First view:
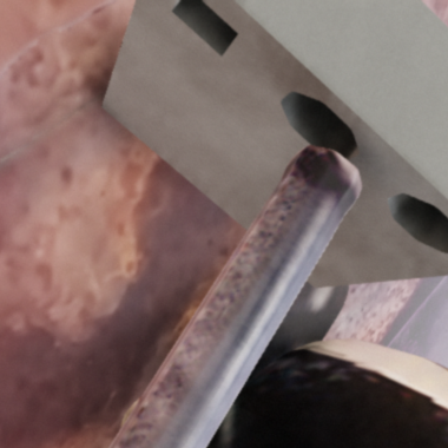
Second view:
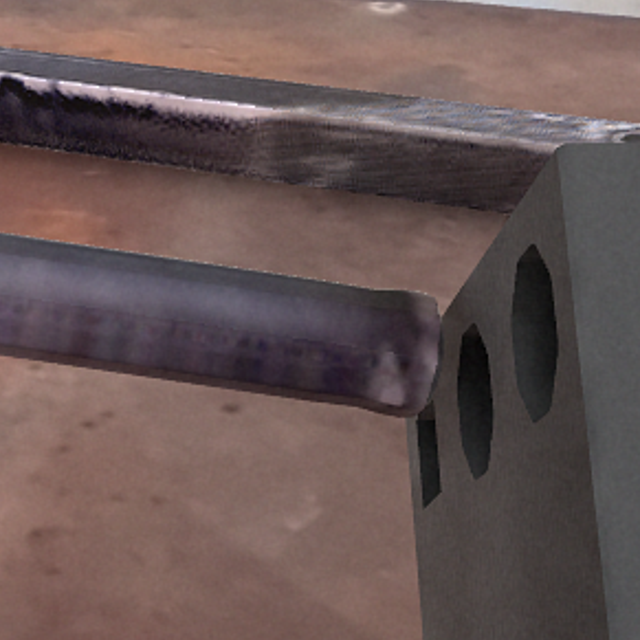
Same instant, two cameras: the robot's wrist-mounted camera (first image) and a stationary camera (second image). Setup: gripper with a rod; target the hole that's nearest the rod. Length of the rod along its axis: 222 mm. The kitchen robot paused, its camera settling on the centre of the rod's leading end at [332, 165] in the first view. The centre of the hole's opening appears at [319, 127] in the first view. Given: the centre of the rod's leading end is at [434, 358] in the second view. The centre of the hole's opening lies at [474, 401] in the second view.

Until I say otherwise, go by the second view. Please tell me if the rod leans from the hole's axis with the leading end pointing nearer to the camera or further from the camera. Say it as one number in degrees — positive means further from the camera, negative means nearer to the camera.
1
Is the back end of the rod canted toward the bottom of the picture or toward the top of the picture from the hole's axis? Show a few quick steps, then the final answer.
Leading end at [434, 358]
30 mm back along its center line: [143, 315]
If it were straight, that would be at [140, 365]
The difference has a component of 50.0 px toward the top of the picture
At about 9.78 px/mm, that's 50.0 / 9.78 = 5.1 mm
Its back end leans asin(5.1 / 30) = 10° that way, so its leading end points toward the bottom of the picture
Answer: up
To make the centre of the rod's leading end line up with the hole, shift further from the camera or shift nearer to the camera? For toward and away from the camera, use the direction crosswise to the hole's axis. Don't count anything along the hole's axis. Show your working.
The second view: leading end at [434, 358], hole at [474, 401]
The first view: leading end at [332, 165], hole at [319, 127]
Let g be the gap along the axis, d the offset away from the second view's camera, and s the offset downward in the second view
s ≈ -4.5 mm
In the second view it looks 3.9 mm out along the axis: 0.98 g + 0.22 d = 3.9
In the first view it looks 5.5 mm across the axis (right is positive): -0.92 d - 0.38 s = 5.5
Solving: g = 4.9 mm, d = -4.1 mm
Answer: further
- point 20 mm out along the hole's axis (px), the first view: [249, 218]
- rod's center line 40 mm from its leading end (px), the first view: [207, 366]
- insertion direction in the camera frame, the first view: [0.60, -0.79, 0.13]
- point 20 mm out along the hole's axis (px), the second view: [282, 406]
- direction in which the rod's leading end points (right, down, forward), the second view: [0.99, 0.15, 0.00]
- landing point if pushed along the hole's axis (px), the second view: [482, 357]
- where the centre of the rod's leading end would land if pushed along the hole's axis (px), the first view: [349, 143]
